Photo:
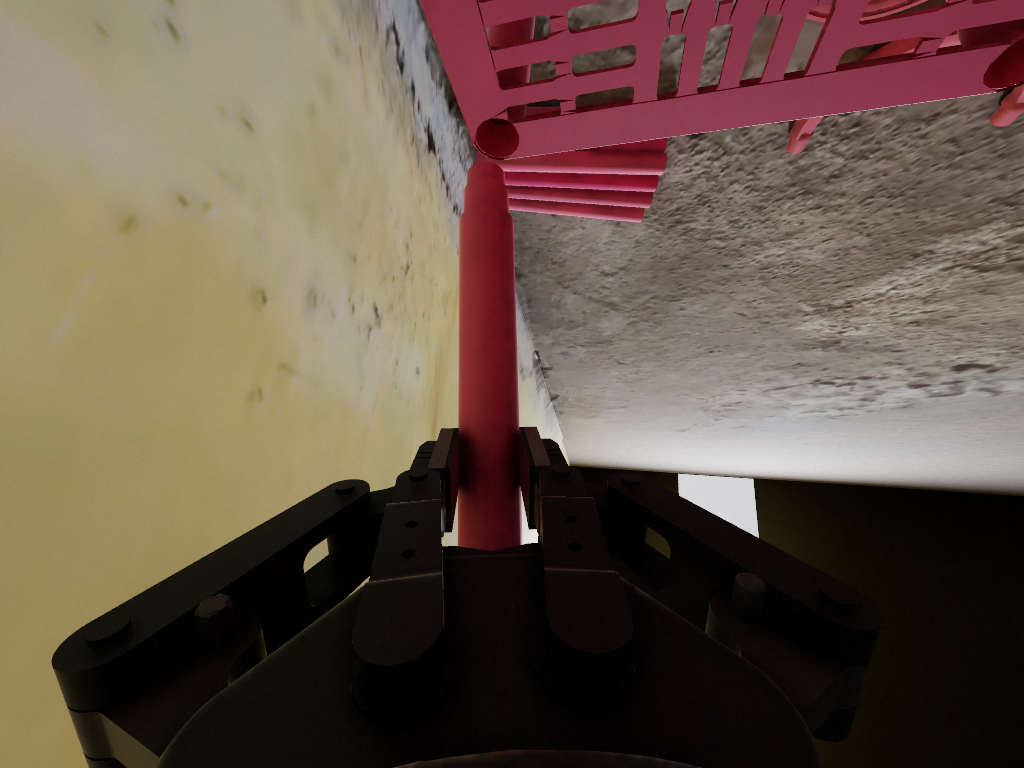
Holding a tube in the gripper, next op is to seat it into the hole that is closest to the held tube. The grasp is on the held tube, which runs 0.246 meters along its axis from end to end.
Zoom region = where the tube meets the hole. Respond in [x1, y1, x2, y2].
[380, 70, 600, 290]
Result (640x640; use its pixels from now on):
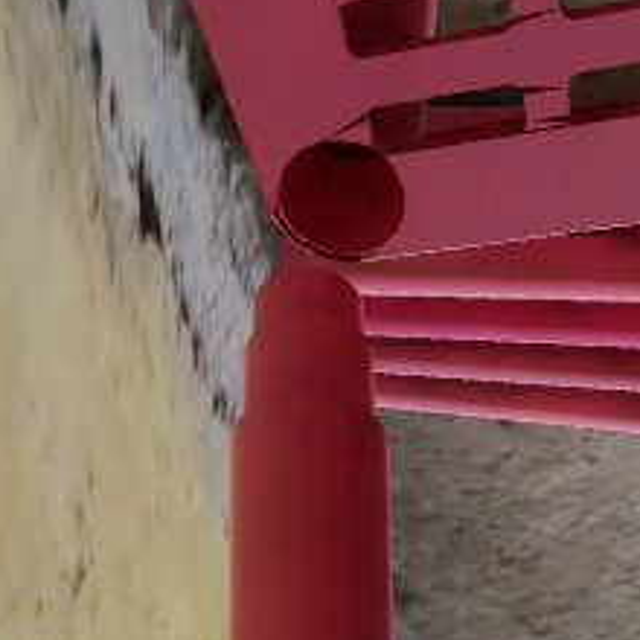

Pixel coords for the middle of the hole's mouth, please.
[342, 199]

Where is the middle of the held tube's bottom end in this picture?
[308, 310]

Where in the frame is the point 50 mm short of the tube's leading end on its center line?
[311, 593]

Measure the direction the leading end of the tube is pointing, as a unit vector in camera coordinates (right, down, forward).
[-0.02, -0.98, 0.22]

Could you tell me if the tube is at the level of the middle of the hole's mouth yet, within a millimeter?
No

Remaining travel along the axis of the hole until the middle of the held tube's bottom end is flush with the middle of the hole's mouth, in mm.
23 mm

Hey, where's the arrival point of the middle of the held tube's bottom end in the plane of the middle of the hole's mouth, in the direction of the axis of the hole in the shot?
[322, 198]

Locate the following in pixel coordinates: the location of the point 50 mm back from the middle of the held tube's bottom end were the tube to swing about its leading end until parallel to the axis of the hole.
[272, 577]

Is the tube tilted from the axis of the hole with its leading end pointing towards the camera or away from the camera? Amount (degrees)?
Towards, 4°

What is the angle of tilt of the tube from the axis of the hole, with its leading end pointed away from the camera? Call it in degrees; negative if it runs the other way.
-4

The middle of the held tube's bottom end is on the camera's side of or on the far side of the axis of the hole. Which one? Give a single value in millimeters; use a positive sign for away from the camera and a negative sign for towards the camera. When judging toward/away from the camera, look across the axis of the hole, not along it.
+1

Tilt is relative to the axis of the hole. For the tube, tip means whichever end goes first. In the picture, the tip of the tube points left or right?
left

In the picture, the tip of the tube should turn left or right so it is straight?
right
